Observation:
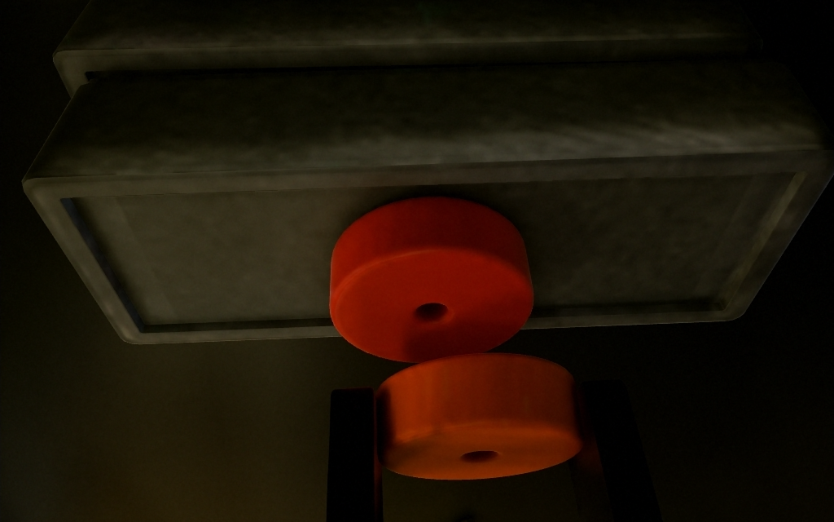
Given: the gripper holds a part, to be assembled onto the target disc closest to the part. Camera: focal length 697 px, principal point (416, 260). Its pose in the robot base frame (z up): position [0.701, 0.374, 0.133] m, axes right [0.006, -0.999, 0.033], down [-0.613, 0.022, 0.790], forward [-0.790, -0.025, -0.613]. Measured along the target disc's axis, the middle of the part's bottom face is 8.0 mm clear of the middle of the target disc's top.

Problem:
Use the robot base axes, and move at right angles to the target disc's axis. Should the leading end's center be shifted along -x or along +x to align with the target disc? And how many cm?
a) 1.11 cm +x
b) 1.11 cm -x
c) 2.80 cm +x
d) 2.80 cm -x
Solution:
a
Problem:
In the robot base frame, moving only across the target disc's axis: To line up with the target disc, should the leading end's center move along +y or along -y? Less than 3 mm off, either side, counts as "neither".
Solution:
+y
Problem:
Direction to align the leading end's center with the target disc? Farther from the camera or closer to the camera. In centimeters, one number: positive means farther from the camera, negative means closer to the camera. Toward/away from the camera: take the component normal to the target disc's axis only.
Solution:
-1.16
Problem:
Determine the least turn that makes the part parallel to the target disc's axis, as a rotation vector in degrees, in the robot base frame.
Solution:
[-1, 8, 0]
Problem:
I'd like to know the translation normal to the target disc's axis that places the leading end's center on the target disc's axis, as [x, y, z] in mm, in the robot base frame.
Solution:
[11.1, 7.1, 0.0]
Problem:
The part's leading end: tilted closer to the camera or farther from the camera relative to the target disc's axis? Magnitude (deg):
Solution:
Closer, 8 degrees
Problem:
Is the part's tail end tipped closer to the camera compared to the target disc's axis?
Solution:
No
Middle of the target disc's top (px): (432, 315)
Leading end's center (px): (473, 389)
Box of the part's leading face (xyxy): [375, 350, 573, 419]
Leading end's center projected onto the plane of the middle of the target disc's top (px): (470, 348)
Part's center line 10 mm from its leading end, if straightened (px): (479, 444)
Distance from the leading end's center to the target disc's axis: 1.31 cm
